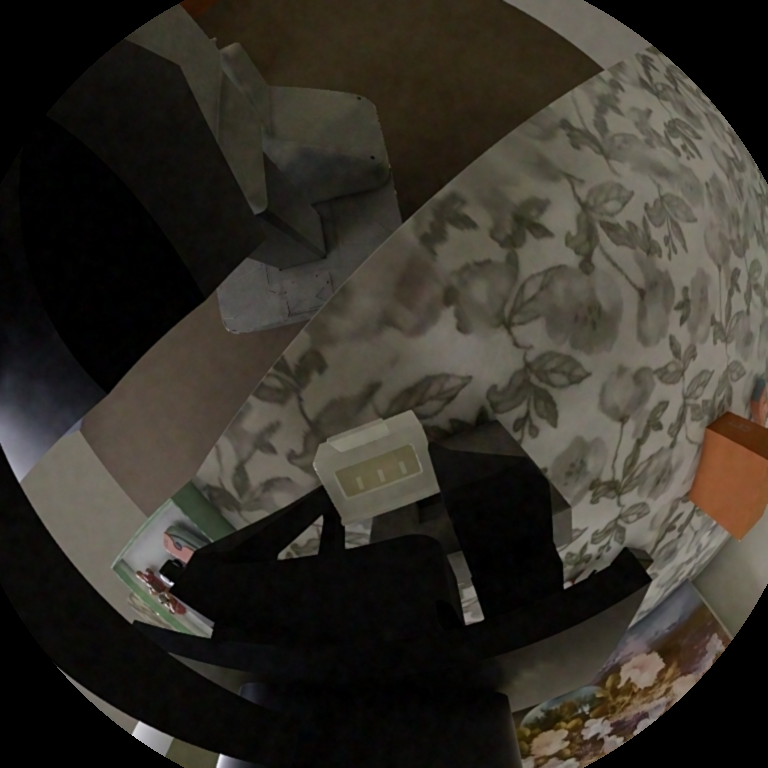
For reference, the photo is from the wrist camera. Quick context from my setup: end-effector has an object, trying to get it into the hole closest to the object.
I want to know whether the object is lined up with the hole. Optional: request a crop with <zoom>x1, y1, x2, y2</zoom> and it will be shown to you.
<zoom>250, 270, 670, 690</zoom>
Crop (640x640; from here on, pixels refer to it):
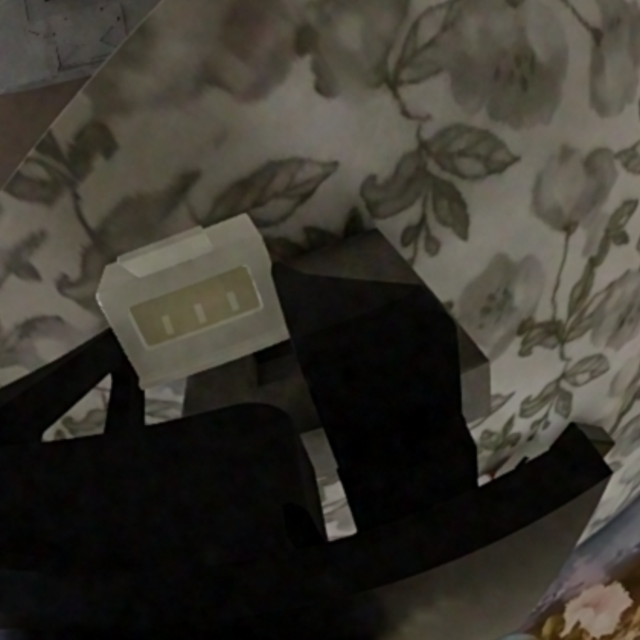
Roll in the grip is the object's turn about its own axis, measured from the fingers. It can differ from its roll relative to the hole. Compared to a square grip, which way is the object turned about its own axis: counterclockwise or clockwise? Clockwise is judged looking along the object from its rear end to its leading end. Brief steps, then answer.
Across its leading end, its midline runs from (143, 369) to (287, 317)
Square in the fingers, that would run from (144, 363) to (289, 322)
So it's rolled about 8° counterclockwise
Final answer: Counterclockwise
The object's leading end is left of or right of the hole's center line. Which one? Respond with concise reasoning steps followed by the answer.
Leading end at (214, 345), hole at (322, 337)
Gap along the axis ≈ 12.6 mm
Pushed straight in, it lands at (228, 374)
Its miss has a component of 101.5 px left
Scale that way ≈ 3.12 px/mm
Offset = 101.5 / 3.12 = 32.5 mm
Final answer: Left
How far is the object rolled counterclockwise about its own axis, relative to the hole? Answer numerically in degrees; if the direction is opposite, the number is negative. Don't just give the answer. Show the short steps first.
Across its leading end, its midline runs from (143, 369) to (287, 317)
Matched to the hole, that would run from (144, 363) to (289, 322)
So it's rolled about 8° counterclockwise
Final answer: 8
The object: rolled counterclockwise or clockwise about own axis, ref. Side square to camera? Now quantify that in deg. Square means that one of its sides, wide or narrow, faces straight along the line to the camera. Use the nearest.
7° clockwise
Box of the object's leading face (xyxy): [141, 300, 297, 391]
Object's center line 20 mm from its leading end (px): (191, 292)
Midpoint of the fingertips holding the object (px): (203, 311)
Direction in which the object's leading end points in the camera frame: [0.35, 0.92, 0.19]
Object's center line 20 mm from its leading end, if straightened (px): (190, 292)
